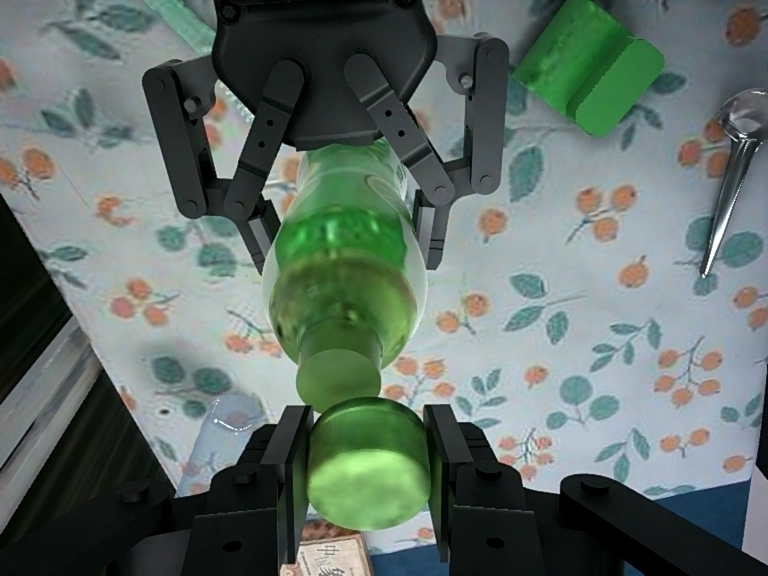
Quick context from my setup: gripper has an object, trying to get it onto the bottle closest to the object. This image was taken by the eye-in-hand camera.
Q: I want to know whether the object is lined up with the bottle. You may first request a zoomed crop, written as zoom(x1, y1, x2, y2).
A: zoom(250, 250, 530, 530)
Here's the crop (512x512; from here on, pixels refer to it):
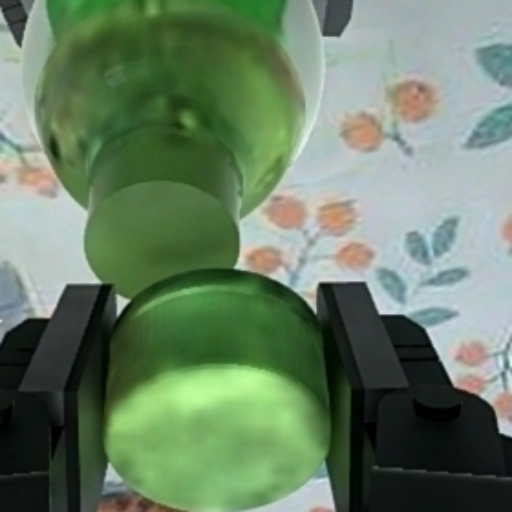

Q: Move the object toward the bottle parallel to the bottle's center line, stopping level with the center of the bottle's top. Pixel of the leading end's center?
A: [217, 246]

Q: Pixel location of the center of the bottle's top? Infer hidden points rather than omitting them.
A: [162, 246]

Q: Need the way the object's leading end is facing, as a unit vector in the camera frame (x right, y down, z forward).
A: [-0.02, -0.52, 0.85]

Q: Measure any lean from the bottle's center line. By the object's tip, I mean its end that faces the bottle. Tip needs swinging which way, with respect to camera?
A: Away from the camera.

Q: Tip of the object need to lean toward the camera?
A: No

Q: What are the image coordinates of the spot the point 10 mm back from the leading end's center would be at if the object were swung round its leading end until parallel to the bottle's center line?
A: [217, 400]

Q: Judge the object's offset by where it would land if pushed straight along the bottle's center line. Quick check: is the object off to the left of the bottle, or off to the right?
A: It's off to the right.

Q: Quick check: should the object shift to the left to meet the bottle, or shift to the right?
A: It should shift to the left.

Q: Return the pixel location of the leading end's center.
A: [217, 347]
